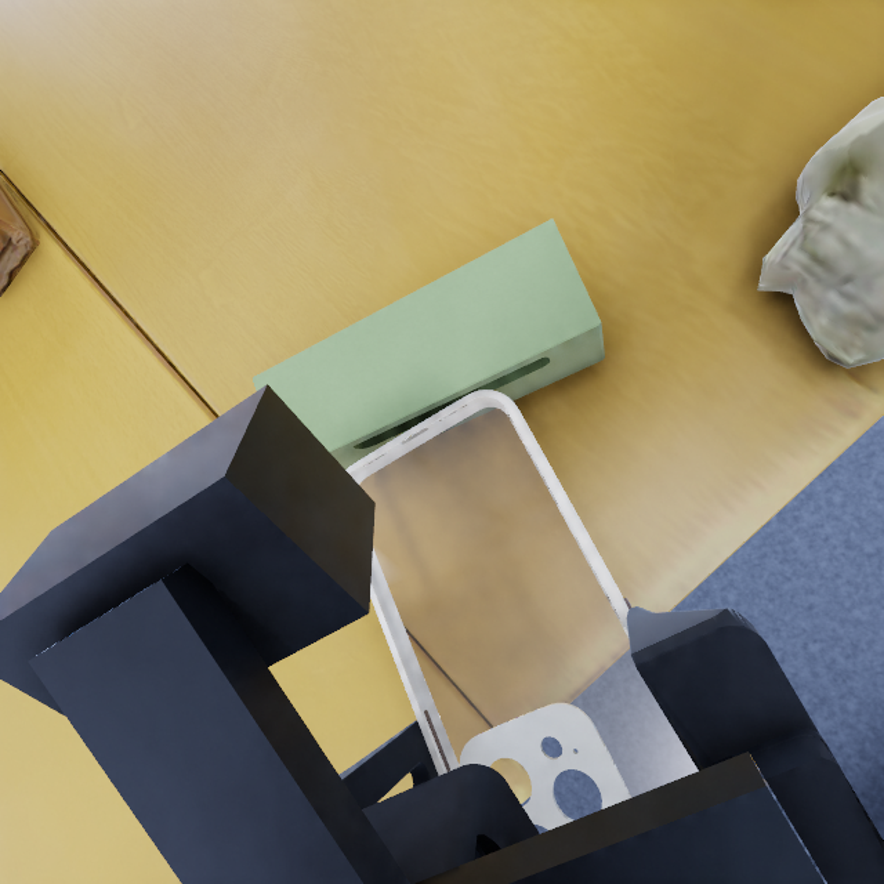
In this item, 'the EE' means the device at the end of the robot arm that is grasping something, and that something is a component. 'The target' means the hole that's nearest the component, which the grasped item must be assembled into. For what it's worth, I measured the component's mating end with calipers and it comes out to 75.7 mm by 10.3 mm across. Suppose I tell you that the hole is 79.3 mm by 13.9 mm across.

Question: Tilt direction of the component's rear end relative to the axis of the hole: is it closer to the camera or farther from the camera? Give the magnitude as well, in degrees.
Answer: Closer, 11°
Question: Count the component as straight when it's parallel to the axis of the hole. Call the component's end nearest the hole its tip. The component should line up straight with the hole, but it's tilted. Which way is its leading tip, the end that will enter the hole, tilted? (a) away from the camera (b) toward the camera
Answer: a
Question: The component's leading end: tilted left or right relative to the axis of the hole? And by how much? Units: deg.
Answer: Left, 4°
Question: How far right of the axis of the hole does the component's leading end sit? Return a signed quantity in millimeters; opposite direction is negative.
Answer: -16
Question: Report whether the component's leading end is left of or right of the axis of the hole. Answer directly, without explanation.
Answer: Left
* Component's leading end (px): (411, 431)
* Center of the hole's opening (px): (449, 406)
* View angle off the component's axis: 67°
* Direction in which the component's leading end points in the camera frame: [-0.41, -0.84, 0.36]
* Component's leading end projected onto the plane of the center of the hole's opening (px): (407, 422)
